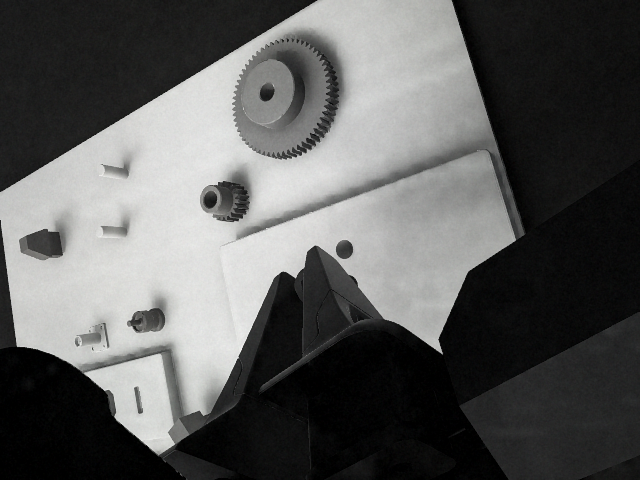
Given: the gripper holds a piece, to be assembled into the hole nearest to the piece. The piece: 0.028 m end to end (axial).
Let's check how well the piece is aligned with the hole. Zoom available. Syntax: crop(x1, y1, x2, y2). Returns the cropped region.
crop(300, 210, 490, 400)
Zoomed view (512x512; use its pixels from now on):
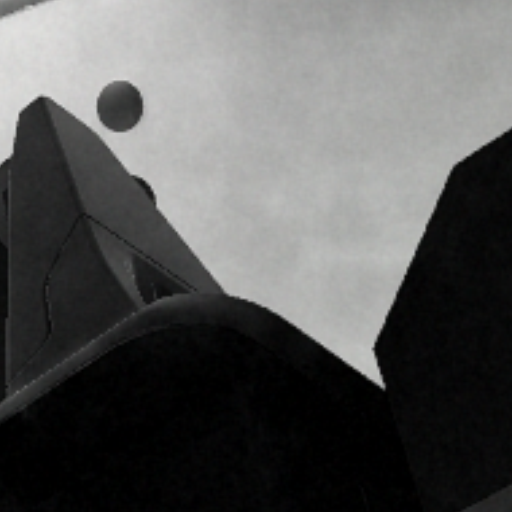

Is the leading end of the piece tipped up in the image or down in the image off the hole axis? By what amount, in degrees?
Unclear from this view: probably between 20° up and 11° down. I'd look again from closer, or from another side.

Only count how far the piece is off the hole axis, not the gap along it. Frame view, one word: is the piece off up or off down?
down

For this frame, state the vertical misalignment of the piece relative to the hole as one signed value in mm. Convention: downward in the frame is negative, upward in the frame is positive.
-15.4 mm

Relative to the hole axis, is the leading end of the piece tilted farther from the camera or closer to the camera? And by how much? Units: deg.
Hard to tell from this view: somewhere between 23° closer and 8° farther. I'd look again from closer, or from another side.

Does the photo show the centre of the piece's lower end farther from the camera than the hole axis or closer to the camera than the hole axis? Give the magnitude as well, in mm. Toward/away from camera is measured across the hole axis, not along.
closer, 22.0 mm
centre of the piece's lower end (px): (130, 203)
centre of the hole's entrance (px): (119, 106)
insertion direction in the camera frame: [0.49, 0.03, 0.87]
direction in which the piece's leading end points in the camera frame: [0.50, 0.09, 0.86]
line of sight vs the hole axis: 27°
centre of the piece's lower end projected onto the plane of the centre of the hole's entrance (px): (239, 191)
